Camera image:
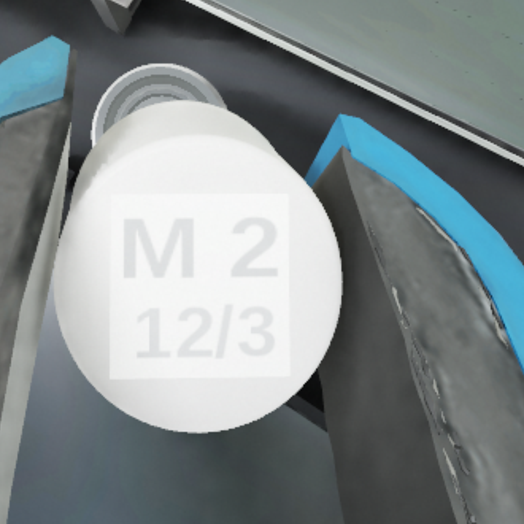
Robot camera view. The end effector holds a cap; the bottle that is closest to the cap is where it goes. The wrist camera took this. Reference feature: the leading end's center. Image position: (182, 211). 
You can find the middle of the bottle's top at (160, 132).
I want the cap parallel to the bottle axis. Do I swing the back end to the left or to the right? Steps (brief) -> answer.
Leading end at (182, 211)
20 mm back along its center line: (194, 260)
If it were straight, that would be at (185, 230)
The difference has a component of 7.8 px to the right
At about 6.74 px/mm, that's 7.8 / 6.74 = 1.2 mm
Its back end leans asin(1.2 / 20) = 3° that way, so its leading end points to the left
Answer: Left
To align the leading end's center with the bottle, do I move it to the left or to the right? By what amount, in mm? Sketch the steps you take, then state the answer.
Leading end at (182, 211), bottle at (160, 132)
Gap along the axis ≈ 36.2 mm
Pushed straight on, it lands at (178, 191)
Its miss has a component of 17.7 px to the right
Scale that way ≈ 3.82 px/mm
Offset = 17.7 / 3.82 = 4.6 mm
Answer: Left, 4.6 mm
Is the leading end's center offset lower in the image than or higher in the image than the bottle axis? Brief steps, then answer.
Leading end at (182, 211), bottle at (160, 132)
Gap along the axis ≈ 36.2 mm
Pushed straight on, it lands at (178, 191)
Its miss has a component of 59.9 px toward the bottom of the picture
Scale that way ≈ 3.99 px/mm
Offset = 59.9 / 3.99 = 15.0 mm
Answer: Lower
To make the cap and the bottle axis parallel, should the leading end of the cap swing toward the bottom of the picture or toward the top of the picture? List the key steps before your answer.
Leading end at (182, 211)
20 mm back along its center line: (194, 260)
If it were straight, that would be at (185, 230)
The difference has a component of 31.1 px toward the bottom of the picture
At about 7.33 px/mm, that's 31.1 / 7.33 = 4.2 mm
Its back end leans asin(4.2 / 20) = 12° that way, so its leading end points toward the top of the picture
Answer: Down
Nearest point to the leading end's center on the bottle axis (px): (157, 129)
